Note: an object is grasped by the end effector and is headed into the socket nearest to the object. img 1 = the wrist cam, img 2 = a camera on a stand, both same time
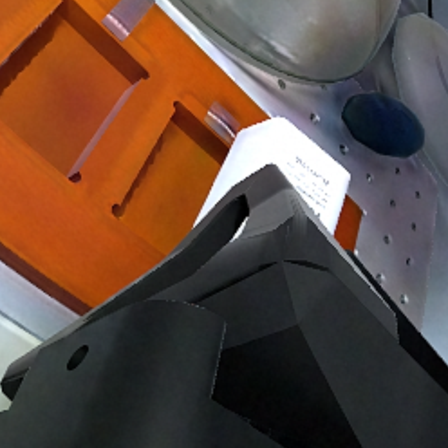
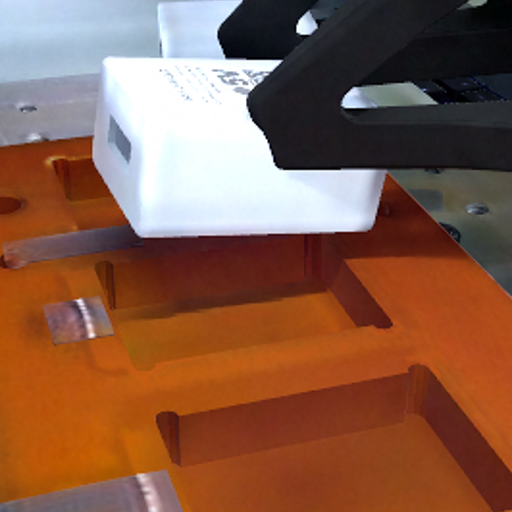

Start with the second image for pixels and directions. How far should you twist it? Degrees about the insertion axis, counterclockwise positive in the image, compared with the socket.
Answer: -4.3
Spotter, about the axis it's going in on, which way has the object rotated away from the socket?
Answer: Counterclockwise
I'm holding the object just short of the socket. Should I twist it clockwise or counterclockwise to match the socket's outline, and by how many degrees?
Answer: Clockwise, 4.3 degrees.
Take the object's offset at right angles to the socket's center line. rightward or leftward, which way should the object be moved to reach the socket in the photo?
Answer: rightward
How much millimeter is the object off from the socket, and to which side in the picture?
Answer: 2 mm to the left
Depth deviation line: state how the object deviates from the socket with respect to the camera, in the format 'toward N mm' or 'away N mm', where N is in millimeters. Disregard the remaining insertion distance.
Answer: away 17 mm
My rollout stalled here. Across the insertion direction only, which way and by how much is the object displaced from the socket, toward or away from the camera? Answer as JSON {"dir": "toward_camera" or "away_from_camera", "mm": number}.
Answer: {"dir": "away_from_camera", "mm": 17}
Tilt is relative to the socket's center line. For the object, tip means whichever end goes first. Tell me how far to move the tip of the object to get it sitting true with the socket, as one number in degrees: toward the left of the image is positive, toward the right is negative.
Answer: -9.8°
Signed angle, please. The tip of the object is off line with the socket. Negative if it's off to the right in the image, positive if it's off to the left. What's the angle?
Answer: 9.8°
